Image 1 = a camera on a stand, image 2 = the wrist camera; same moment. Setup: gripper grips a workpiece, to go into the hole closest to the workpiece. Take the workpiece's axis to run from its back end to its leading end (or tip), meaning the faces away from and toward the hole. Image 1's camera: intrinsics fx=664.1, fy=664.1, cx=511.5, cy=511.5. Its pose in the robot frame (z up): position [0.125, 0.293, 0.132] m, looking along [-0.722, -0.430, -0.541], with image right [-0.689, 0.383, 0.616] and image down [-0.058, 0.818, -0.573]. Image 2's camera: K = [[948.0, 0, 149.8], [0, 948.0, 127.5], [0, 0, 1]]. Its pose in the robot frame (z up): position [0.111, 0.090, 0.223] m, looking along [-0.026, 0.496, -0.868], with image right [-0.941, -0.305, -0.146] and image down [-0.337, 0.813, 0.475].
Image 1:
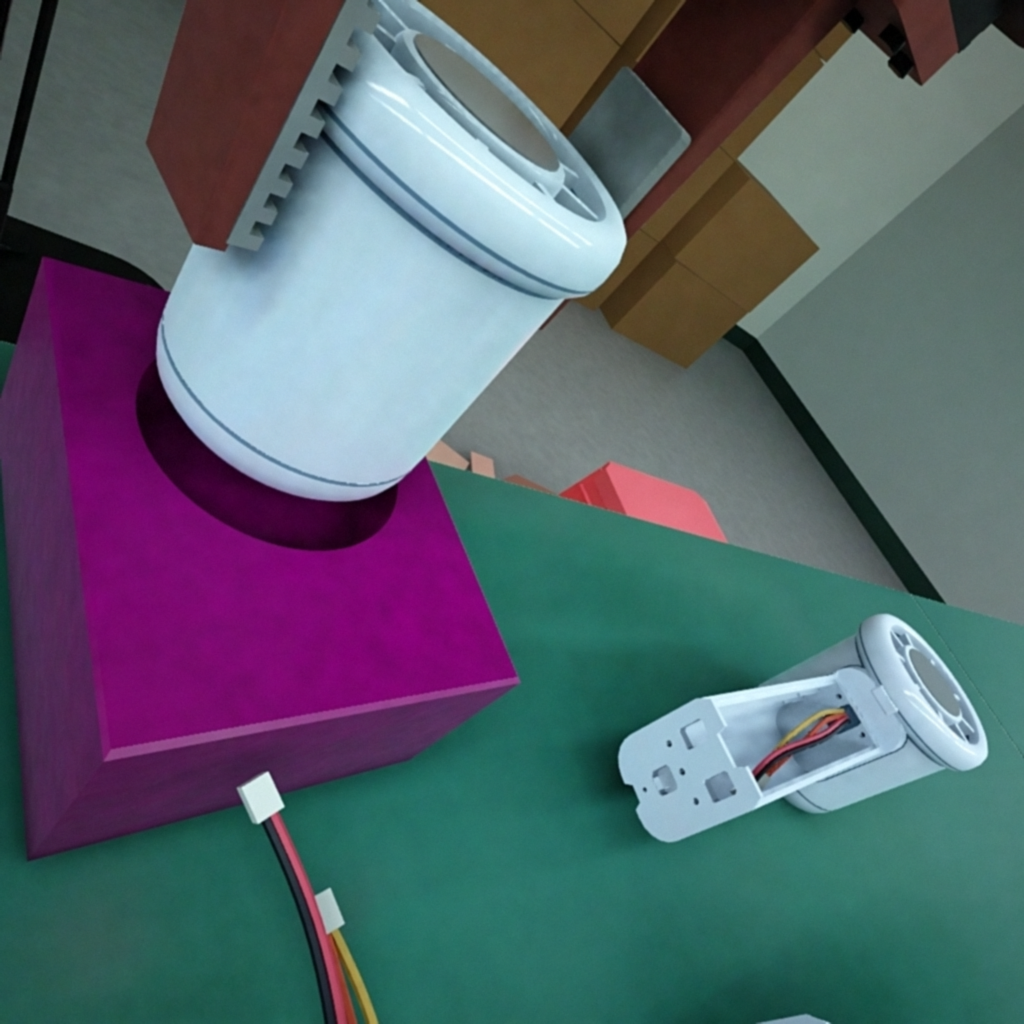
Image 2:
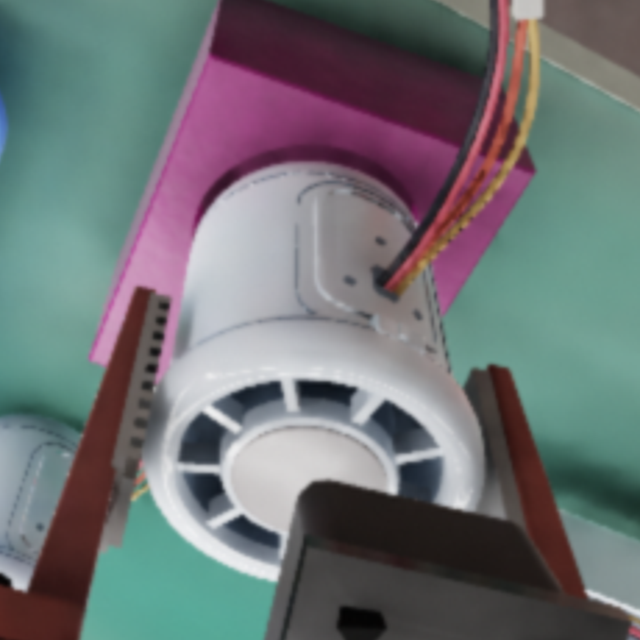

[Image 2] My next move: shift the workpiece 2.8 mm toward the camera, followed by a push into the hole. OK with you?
Not yet. That move goes the wrong way. Shift the workpiece 2.8 mm away from the camera. Then push it straight in.
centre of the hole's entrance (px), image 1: (282, 437)
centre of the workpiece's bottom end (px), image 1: (291, 403)
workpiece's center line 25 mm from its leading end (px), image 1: (355, 307)
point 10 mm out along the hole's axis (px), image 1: (304, 404)
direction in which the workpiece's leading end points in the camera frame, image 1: [-0.62, 0.57, 0.54]
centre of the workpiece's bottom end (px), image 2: (307, 251)
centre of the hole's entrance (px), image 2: (305, 243)
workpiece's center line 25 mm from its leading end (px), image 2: (307, 326)
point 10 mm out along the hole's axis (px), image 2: (305, 270)
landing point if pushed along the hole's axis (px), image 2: (307, 233)
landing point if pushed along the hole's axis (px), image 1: (275, 426)

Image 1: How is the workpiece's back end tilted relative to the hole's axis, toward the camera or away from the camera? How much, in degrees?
0 deg

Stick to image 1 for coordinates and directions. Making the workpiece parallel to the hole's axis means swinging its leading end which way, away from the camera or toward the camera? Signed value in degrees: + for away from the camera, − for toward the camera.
0

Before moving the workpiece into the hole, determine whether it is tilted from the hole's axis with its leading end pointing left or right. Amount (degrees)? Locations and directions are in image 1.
0 deg
